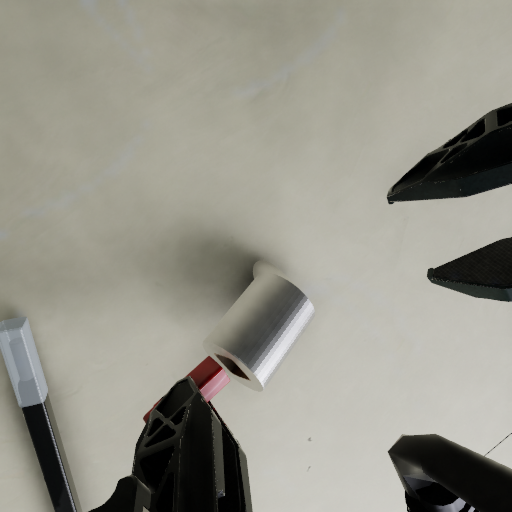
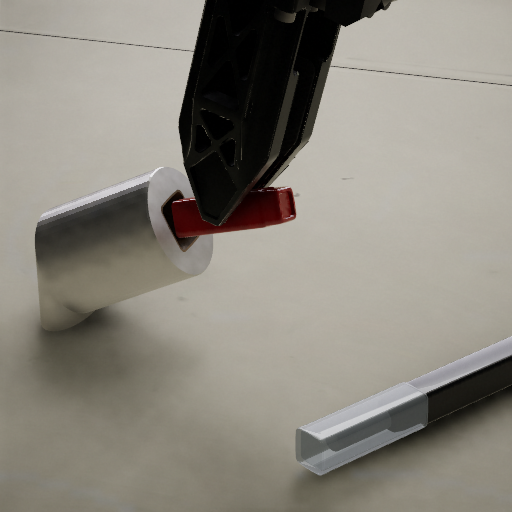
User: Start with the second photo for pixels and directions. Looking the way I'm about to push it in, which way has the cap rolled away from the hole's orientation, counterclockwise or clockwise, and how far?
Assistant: Clockwise, 17°.
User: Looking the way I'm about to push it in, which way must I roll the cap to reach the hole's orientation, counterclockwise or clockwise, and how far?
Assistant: Counterclockwise, 17°.
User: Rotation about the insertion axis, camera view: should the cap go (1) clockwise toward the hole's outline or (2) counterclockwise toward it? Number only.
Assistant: 2
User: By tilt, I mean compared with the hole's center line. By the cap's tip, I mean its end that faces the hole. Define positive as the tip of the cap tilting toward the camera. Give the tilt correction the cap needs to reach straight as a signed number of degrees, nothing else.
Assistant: 3
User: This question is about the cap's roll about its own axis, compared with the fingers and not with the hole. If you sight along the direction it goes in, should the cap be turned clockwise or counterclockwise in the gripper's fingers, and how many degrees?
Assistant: Counterclockwise, 9 degrees
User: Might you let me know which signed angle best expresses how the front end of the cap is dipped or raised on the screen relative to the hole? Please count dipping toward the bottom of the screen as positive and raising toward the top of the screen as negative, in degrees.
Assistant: -10°
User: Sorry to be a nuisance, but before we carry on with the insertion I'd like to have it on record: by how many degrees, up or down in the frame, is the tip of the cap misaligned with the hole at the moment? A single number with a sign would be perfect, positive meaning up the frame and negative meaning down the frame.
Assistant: +10°
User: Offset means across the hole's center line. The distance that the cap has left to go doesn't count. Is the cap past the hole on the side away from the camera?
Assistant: No
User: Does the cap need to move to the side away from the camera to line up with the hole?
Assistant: Yes
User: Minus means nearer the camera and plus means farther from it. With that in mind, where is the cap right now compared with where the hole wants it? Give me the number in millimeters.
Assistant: -6.5 mm
